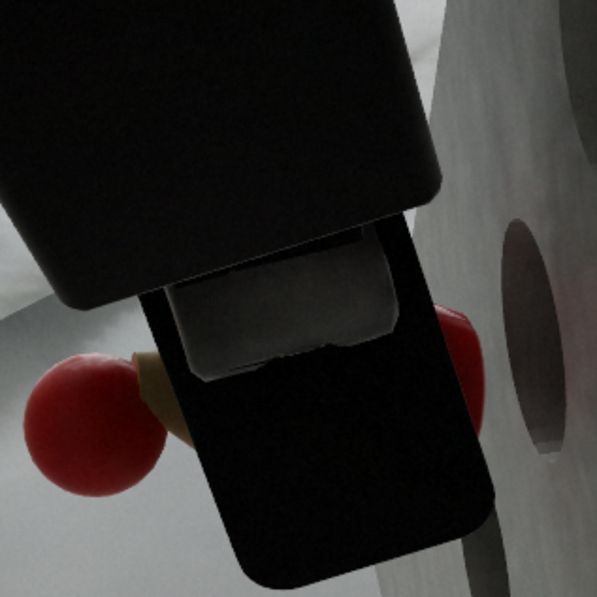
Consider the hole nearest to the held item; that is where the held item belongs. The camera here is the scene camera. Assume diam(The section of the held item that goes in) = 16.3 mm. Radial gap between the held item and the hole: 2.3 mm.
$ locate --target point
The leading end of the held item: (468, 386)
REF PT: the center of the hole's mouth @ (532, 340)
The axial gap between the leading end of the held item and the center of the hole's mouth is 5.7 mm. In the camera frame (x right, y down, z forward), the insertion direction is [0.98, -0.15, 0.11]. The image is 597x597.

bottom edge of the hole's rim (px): (550, 462)
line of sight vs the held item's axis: 74.6 degrees
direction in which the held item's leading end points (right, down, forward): [0.98, -0.01, 0.19]
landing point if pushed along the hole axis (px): (533, 377)
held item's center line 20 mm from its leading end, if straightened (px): (239, 421)
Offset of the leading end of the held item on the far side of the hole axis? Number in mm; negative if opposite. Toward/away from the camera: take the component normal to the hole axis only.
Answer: 1.6
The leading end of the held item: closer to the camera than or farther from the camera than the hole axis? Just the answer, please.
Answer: farther
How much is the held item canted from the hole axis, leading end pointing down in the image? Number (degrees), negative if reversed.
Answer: 7.9
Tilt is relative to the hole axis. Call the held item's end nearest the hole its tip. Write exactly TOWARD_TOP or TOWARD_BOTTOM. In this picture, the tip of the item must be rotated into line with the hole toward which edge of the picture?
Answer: TOWARD_TOP
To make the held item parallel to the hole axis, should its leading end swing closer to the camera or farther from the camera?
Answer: closer
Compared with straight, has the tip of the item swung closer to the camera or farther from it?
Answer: farther
